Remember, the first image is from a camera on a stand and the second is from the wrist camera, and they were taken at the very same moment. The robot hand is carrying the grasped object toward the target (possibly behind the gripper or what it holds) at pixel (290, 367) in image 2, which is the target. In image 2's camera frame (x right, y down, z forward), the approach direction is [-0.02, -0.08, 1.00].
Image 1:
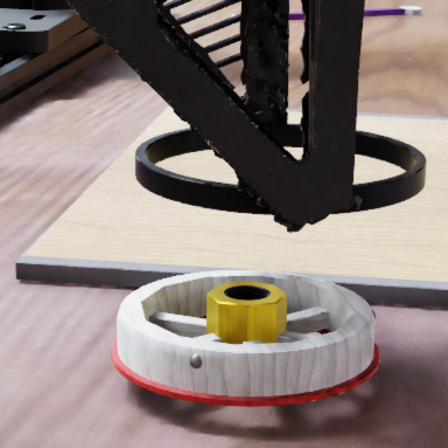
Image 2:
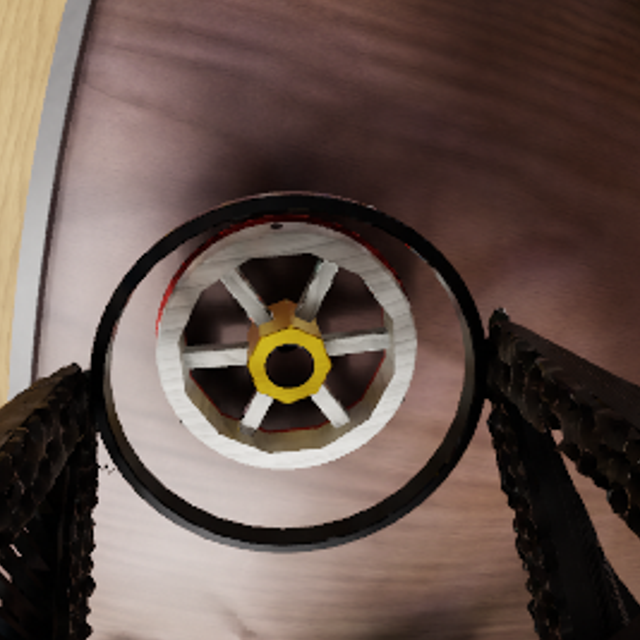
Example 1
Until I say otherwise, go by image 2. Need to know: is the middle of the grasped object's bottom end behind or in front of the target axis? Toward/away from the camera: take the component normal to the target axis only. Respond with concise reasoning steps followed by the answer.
Image 2: leading end at (291, 387), target at (290, 367)
Image 1: leading end at (280, 177), target at (246, 292)
Let g be the gap along the axis, d the offset away from image 2's camera, and s the offset to the right in image 2
s ≈ -0.5 mm
In image 2 it looks 3.7 mm out along the axis: 0.38 g + 0.92 d = 3.7
In image 1 it looks 28.9 mm out along the axis: 0.95 g - 0.07 d - 0.31 s = 28.9
Solving: g = 29.7 mm, d = -8.2 mm
So: in front
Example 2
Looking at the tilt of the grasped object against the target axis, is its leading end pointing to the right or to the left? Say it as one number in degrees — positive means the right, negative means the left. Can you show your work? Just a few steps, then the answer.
Leading end at (291, 387)
10 mm back along its center line: (294, 411)
If it were straight, that would be at (294, 411)
The difference has a component of 0.1 px to the left
At about 6.01 px/mm, that's 0.1 / 6.01 = 0.0 mm
Its tail end leans asin(0.0 / 10) = 0° that way
So: 0
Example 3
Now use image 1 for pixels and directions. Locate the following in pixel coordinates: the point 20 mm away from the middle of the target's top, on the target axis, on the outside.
(247, 216)
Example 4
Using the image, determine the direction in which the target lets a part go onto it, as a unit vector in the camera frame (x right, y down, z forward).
[-0.03, 0.93, 0.36]
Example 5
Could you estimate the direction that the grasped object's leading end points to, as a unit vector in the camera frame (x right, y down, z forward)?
[-0.03, 0.93, 0.36]
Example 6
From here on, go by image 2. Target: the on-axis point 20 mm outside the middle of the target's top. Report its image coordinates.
(296, 403)
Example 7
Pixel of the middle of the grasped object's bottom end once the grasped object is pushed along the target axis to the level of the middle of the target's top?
(282, 335)
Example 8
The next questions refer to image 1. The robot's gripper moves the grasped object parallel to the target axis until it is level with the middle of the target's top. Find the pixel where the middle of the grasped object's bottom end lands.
(277, 290)
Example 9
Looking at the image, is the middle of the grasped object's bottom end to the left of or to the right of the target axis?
right
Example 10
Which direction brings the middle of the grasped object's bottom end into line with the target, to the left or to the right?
left
